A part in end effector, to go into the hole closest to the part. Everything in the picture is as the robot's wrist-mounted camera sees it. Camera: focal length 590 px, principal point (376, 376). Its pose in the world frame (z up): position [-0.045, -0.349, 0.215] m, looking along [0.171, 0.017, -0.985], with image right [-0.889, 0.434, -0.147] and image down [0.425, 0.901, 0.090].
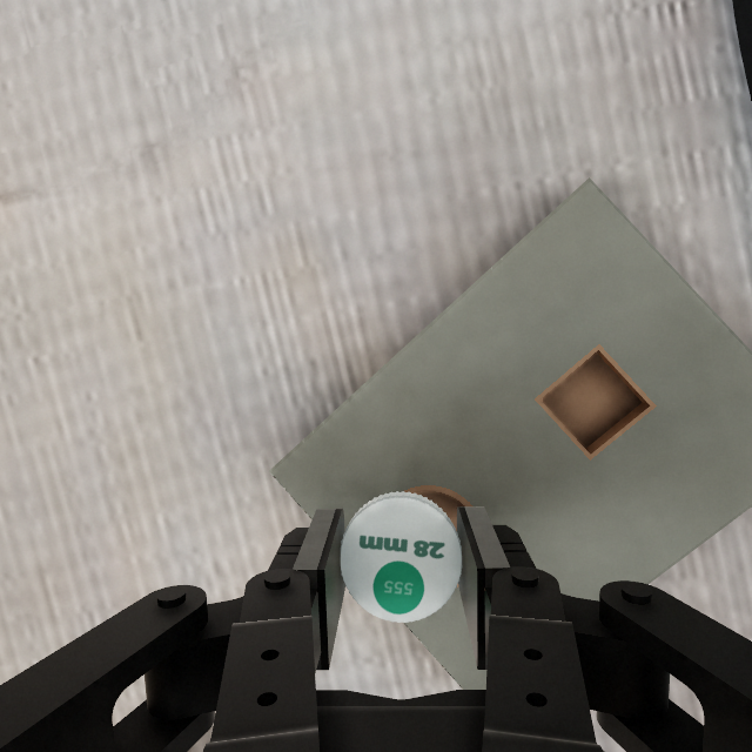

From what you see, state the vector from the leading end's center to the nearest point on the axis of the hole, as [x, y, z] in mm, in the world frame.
[-1.5, 10.4, 0.0]

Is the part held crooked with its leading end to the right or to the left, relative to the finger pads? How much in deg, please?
0°

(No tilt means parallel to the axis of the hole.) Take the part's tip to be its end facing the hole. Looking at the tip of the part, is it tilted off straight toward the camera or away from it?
Away

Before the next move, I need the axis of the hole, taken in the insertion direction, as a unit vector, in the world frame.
[0.00, 0.00, -1.00]

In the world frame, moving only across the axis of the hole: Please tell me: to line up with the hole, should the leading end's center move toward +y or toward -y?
+y

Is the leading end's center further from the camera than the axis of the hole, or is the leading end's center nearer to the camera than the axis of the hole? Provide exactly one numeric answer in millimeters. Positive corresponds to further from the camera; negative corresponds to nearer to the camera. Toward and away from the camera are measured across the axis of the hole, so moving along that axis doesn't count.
-7

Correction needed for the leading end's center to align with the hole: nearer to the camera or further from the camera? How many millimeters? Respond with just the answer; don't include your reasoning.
Further, 7 mm

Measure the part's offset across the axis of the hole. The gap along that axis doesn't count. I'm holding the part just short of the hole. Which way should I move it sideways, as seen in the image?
Right.

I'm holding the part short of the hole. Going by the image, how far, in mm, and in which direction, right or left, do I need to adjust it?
8 mm, right

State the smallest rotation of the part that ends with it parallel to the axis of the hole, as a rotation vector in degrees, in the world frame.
[-10, 11, 0]

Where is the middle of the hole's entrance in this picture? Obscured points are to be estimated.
(430, 539)

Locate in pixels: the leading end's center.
(401, 550)

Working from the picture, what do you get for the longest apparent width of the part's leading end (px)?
120 px

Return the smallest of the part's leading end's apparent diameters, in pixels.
115 px

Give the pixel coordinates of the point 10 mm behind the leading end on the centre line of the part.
(401, 555)

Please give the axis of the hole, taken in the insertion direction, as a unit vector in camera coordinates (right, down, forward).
[0.15, -0.09, 0.99]

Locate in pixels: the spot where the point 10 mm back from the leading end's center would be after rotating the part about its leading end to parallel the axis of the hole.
(396, 565)

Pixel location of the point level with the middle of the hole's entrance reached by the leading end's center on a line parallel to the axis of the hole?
(411, 512)
